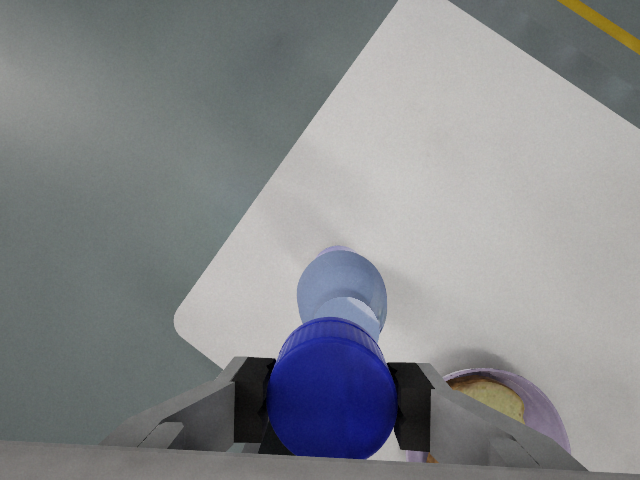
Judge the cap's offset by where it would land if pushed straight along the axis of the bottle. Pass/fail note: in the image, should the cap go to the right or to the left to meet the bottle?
To the right
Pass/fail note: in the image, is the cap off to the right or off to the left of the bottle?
Off to the left
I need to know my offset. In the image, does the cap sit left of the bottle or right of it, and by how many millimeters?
Left of it, 7.7 mm
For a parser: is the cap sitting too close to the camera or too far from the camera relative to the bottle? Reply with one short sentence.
It is too far from the camera.
